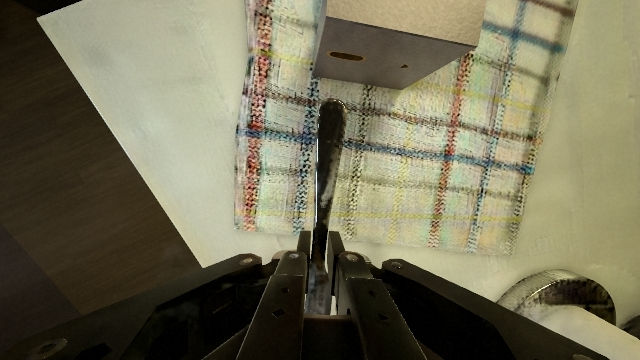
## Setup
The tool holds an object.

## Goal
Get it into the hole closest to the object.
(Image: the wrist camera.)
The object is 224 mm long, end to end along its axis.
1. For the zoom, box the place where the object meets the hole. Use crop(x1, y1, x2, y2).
crop(230, 0, 450, 220)
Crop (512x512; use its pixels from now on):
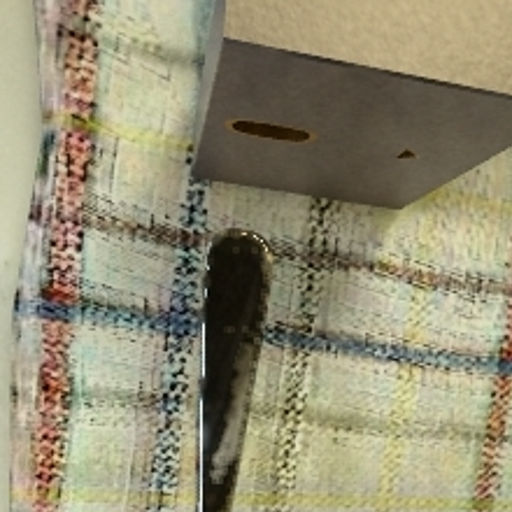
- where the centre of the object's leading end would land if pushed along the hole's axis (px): (252, 127)
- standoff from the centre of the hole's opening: 25.1 mm
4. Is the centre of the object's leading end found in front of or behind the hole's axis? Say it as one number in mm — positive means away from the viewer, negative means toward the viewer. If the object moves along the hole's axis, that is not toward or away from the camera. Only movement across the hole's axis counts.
-1.3
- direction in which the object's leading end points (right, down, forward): [0.10, -0.99, -0.12]
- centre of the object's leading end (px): (242, 229)
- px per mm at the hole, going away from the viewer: 2.0
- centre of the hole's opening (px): (271, 131)
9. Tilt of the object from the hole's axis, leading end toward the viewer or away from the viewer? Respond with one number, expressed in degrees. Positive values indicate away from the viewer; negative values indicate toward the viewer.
1
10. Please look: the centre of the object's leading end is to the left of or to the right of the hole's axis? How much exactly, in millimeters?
5.0 mm left
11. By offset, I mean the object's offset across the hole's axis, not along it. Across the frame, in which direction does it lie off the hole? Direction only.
left
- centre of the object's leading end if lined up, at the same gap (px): (260, 232)
